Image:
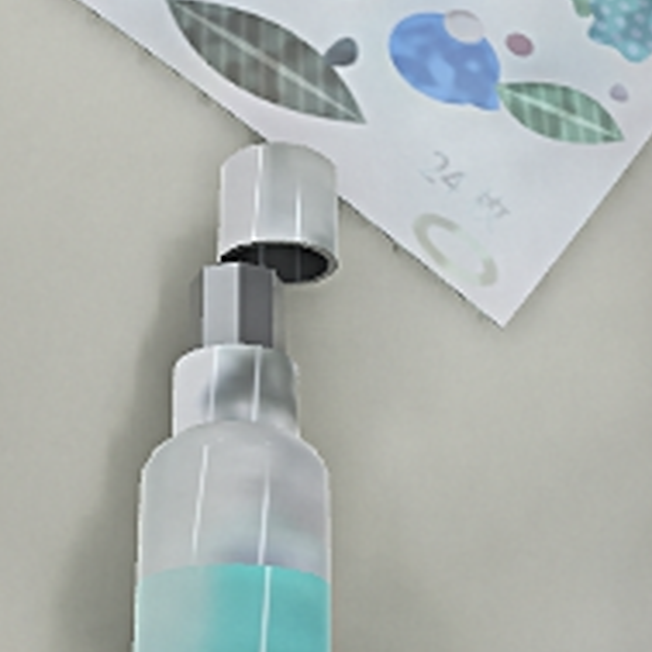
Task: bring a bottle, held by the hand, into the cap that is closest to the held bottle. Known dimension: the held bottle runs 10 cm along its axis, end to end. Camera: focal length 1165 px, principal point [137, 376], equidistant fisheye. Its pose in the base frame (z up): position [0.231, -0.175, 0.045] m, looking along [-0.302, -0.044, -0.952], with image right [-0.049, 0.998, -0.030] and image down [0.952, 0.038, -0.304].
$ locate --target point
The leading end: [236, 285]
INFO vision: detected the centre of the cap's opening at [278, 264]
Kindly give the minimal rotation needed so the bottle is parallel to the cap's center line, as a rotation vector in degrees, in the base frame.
[0, 7, -1]

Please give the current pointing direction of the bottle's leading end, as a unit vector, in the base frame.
[-0.99, -0.01, -0.12]

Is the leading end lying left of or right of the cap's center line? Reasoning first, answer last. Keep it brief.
Leading end at [236, 285], cap at [278, 264]
Gap along the axis ≈ 3.7 mm
Pushed straight in, it lands at [237, 269]
Its miss has a component of 41.4 px left
Scale that way ≈ 4.78 px/mm
Offset = 41.4 / 4.78 = 8.7 mm
Final answer: Left

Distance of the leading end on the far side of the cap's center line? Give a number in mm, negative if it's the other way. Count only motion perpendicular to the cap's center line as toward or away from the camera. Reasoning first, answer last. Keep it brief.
Leading end at [236, 285], cap at [278, 264]
Gap along the axis ≈ 3.7 mm
Pushed straight in, it lands at [237, 269]
Its miss has a component of 5.1 px farther from the camera
Scale that way ≈ 1.88 px/mm
Offset = 5.1 / 1.88 = 2.7 mm
Final answer: 2.7

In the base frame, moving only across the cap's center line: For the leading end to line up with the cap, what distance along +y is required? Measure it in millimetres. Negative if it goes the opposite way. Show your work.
Move right ≈ 8.7 mm, along [0.00, 1.00, 0.06]
Move farther from the camera ≈ -2.7 mm, along [0.00, 0.06, -1.00]
y: 8.7 × 1.0 + -2.7 × 0.06 = 8.5 mm
Final answer: 8.5

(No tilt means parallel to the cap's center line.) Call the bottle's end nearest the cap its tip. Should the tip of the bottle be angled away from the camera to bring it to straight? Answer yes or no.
no

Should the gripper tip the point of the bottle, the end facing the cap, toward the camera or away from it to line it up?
Toward the camera

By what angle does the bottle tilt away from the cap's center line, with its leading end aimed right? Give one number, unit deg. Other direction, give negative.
-1

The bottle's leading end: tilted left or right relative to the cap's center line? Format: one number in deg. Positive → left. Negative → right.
1

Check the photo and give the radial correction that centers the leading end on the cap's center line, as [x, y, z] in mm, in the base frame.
[0.0, 8.5, 3.2]

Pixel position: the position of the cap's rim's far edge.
[277, 284]

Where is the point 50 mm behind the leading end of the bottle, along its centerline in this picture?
[234, 514]

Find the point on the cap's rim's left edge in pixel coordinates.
[227, 263]

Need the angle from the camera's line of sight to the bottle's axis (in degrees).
61 degrees

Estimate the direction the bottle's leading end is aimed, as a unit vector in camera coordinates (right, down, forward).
[0.04, -0.91, 0.41]
